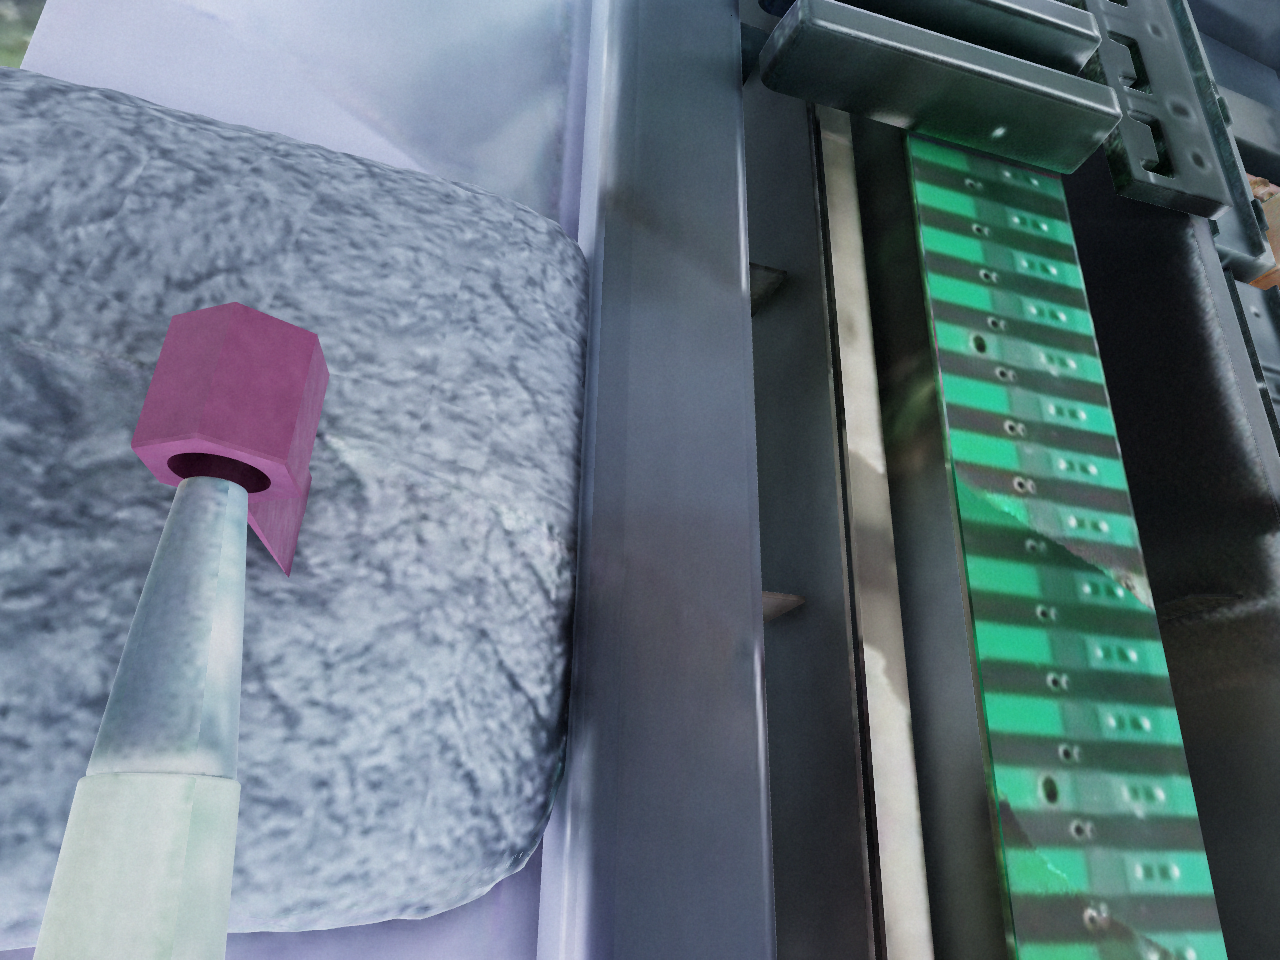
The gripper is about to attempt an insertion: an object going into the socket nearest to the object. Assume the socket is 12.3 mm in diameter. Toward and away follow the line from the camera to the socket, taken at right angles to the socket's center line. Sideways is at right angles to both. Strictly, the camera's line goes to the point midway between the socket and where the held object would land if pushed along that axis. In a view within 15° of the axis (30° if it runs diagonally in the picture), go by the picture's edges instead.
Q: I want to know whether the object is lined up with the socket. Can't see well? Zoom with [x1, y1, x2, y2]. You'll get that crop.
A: [40, 370, 420, 750]
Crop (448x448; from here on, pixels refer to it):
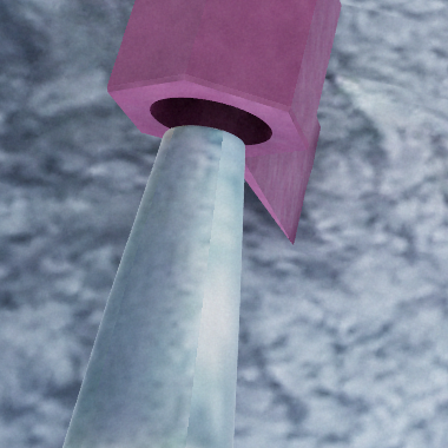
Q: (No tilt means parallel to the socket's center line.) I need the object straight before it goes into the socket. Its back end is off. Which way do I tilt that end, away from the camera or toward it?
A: Away from the camera.
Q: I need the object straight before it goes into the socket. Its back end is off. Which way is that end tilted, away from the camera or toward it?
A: Toward the camera.
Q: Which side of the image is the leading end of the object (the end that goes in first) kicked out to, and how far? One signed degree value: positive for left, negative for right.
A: 3.1°
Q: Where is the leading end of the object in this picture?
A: (205, 139)
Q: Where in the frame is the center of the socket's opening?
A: (212, 122)
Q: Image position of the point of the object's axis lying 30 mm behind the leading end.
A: (146, 424)
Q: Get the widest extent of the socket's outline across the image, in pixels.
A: 125 px
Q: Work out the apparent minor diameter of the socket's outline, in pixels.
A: 41 px
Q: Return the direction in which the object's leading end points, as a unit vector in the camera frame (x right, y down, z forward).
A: [-0.01, -0.91, 0.42]
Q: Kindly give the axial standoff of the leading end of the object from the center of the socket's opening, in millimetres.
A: 2.1 mm
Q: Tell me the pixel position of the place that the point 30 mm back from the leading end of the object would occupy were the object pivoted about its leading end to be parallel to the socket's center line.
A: (127, 424)
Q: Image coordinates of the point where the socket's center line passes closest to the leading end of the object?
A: (207, 139)
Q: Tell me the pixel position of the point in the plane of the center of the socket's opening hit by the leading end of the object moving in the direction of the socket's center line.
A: (210, 121)
